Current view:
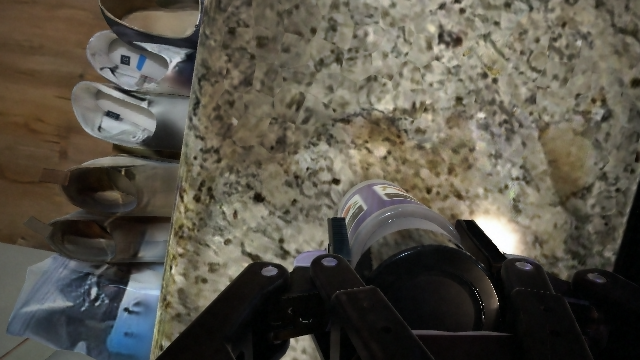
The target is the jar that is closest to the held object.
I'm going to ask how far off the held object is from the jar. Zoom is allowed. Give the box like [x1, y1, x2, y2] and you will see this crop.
[310, 120, 550, 360]
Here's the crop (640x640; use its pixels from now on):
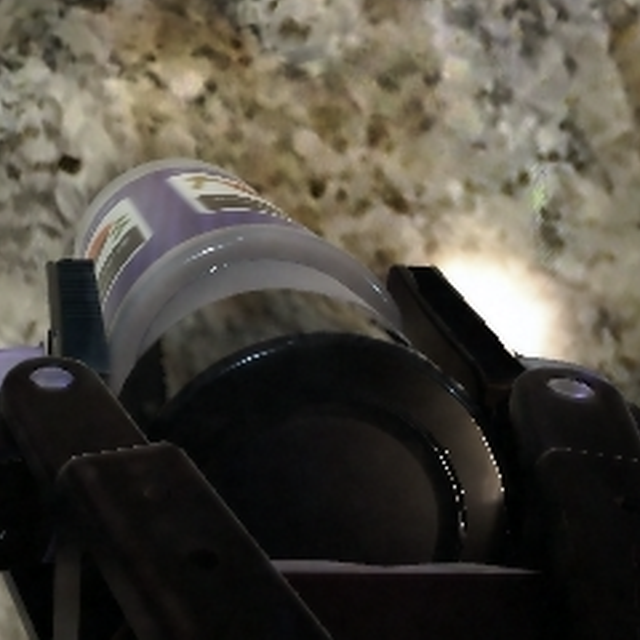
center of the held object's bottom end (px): (274, 453)
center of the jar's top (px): (295, 434)
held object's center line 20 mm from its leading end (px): (317, 522)
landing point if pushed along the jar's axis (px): (273, 452)

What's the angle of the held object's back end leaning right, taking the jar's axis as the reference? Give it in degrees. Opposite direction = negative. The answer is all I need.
0

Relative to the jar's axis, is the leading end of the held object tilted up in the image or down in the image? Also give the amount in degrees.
down, 1°

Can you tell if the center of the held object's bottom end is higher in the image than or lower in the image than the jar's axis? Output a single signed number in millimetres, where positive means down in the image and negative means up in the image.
2.5

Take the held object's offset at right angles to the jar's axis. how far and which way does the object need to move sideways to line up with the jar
2.8 mm right

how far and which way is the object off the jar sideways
2.8 mm left
